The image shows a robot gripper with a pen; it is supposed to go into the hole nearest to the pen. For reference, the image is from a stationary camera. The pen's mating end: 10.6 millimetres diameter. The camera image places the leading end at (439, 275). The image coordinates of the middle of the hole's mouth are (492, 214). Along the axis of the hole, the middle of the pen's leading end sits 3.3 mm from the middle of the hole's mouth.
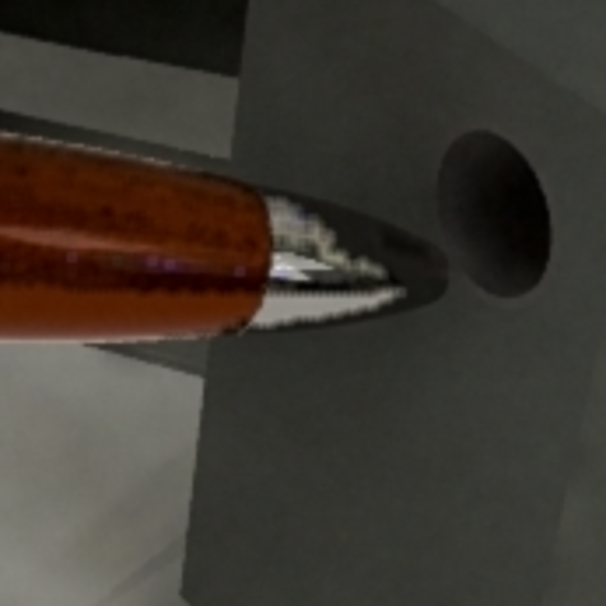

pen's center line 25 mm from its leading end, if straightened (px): (132, 377)
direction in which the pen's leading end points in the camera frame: [0.87, 0.09, 0.49]

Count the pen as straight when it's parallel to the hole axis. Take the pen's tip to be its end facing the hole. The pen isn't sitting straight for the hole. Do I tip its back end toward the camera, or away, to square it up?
Toward
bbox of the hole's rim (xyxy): [436, 130, 551, 298]
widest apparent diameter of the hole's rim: 174 px
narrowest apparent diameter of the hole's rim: 108 px

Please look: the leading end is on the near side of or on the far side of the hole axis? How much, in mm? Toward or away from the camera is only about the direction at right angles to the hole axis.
far side, 3.5 mm

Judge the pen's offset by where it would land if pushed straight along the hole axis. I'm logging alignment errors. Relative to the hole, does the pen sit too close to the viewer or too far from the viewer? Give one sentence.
It sits too far from the viewer.
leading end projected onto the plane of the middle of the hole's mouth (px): (475, 263)
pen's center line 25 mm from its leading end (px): (96, 246)
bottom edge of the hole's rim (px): (519, 297)
